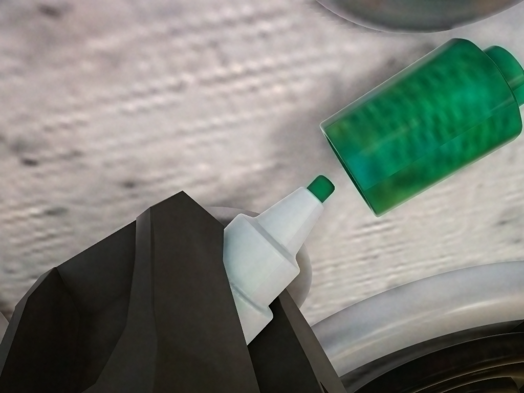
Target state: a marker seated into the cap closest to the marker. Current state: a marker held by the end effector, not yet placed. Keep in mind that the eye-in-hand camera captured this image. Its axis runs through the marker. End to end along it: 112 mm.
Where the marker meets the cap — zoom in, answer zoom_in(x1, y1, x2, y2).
zoom_in(170, 110, 410, 350)
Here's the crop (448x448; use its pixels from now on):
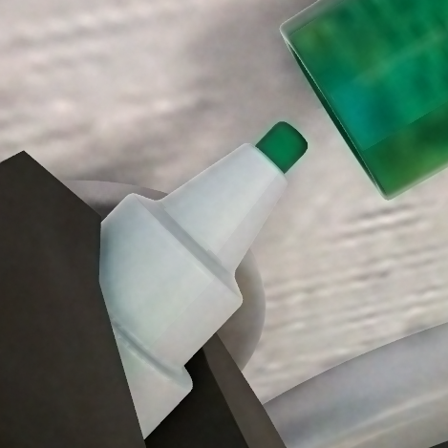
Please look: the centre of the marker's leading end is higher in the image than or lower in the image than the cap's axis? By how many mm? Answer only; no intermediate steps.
0 mm
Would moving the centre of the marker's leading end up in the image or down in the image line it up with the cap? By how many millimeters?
0 mm
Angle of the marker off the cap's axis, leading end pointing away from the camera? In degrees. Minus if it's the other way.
9
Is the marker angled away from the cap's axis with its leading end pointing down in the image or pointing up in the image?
up
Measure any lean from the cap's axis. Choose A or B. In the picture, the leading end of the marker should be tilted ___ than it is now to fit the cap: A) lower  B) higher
A
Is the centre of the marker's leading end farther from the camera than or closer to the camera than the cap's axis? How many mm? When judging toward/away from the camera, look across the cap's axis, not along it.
Can't tell exactly from this view: somewhere between 4 mm closer and 7 mm farther. A closer look or another angle would help.
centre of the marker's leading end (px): [296, 132]
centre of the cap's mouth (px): [331, 114]
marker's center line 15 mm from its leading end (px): [176, 256]
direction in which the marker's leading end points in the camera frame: [0.69, -0.72, 0.02]
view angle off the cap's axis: 88°
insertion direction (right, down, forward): [0.84, -0.52, -0.15]
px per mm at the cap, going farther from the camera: 0.4
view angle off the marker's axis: 82°
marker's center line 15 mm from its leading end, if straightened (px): [152, 219]
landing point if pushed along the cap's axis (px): [328, 112]
